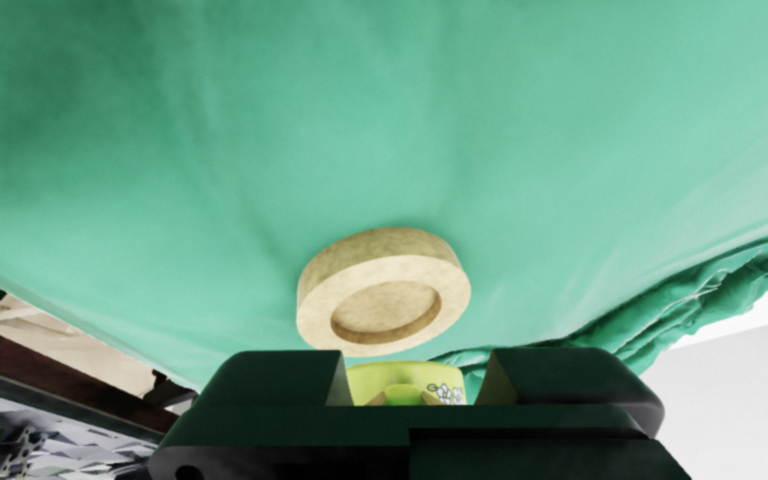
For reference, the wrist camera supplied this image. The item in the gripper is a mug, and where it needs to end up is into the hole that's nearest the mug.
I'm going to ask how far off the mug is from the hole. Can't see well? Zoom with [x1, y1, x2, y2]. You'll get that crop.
[300, 240, 510, 450]
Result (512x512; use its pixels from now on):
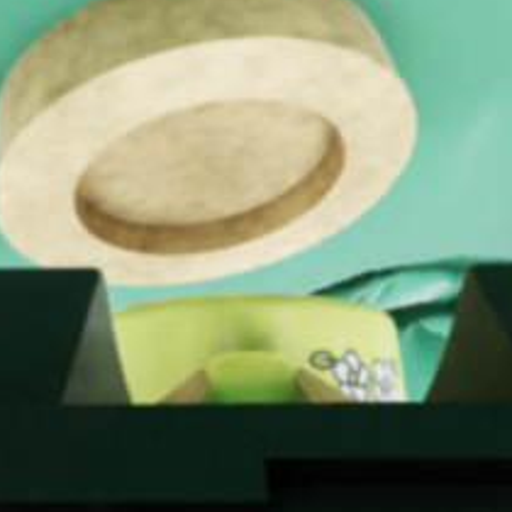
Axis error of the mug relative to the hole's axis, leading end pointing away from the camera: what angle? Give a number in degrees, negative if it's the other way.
-11
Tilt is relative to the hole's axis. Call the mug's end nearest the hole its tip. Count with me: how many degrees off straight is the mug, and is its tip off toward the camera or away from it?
11 degrees, toward the camera.
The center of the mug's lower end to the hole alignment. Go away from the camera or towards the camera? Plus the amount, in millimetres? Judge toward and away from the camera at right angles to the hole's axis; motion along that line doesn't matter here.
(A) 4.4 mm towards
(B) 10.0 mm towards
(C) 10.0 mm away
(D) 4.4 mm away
A
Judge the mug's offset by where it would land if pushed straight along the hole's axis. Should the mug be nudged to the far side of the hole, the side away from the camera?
No
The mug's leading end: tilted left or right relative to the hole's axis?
Right
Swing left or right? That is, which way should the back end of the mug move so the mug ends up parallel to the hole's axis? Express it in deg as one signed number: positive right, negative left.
+12
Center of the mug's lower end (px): [244, 321]
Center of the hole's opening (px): [213, 186]
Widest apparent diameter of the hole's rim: 277 px
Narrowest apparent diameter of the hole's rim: 146 px
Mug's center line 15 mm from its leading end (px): [246, 380]
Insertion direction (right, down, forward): [-0.19, -0.68, 0.71]
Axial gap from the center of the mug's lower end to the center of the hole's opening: 42.2 mm
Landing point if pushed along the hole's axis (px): [215, 193]
